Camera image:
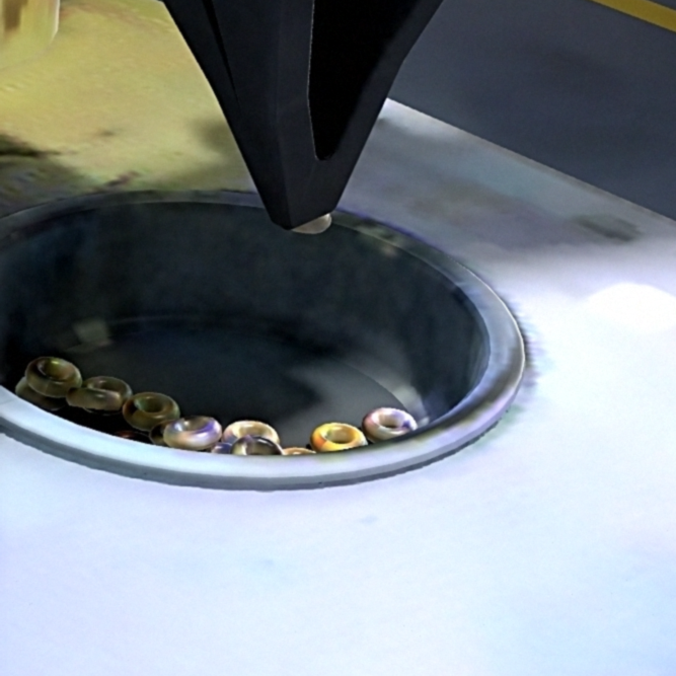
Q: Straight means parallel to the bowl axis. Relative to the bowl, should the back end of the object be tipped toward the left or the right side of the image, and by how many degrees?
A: Toward the left side, 5 degrees
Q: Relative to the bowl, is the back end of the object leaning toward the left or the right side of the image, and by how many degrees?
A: Toward the right side, 5 degrees
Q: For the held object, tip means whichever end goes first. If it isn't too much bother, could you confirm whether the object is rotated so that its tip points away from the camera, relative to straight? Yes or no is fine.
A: No
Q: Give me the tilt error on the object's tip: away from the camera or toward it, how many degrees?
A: Toward the camera, 6°
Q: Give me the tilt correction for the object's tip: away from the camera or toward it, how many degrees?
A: Away from the camera, 6°
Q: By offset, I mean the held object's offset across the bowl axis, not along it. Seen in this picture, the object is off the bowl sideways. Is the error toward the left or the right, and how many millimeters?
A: Toward the right, 13.1 mm
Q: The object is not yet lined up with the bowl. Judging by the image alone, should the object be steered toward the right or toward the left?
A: Toward the left
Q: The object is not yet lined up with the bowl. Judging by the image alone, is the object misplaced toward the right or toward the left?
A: Toward the right
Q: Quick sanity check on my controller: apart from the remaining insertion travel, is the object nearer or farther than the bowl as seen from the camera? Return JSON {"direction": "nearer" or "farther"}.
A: {"direction": "farther"}
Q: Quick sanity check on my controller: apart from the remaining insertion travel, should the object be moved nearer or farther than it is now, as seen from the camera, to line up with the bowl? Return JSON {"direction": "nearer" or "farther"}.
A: {"direction": "nearer"}
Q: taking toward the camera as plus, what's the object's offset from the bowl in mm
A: -12.9 mm
